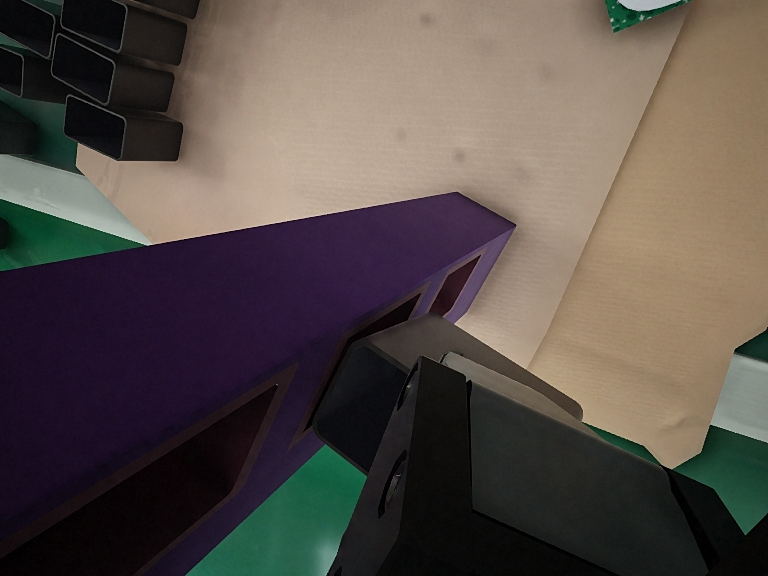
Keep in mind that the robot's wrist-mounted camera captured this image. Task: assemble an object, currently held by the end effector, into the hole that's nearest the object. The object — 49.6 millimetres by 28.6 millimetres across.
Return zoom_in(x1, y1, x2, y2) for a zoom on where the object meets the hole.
zoom_in(210, 230, 450, 470)
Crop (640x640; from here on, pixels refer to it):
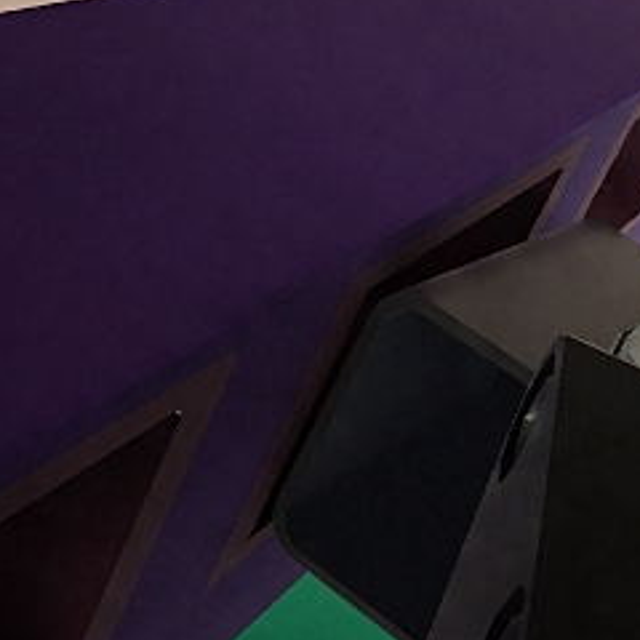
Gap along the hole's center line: 3.4 mm
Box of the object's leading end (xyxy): [261, 211, 577, 526]
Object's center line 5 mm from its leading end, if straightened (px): (478, 375)
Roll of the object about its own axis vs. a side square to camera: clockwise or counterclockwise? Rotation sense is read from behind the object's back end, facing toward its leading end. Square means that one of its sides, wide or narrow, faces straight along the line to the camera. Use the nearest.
Counterclockwise
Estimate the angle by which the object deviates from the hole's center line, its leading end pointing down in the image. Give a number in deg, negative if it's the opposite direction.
-1
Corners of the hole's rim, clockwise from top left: (368, 289), (566, 164), (462, 361), (246, 541)
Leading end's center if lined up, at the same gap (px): (449, 349)
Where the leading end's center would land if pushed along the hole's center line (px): (413, 331)
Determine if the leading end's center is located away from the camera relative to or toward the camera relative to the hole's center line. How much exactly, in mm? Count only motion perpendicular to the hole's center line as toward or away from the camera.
Toward, 5.0 mm
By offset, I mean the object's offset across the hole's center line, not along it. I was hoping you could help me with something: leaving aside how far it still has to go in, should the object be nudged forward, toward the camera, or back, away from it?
back
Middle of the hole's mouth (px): (424, 332)
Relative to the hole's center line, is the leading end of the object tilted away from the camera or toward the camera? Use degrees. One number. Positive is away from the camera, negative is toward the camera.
+4
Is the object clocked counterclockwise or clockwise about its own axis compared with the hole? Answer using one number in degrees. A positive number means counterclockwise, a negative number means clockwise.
-6
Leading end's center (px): (439, 349)
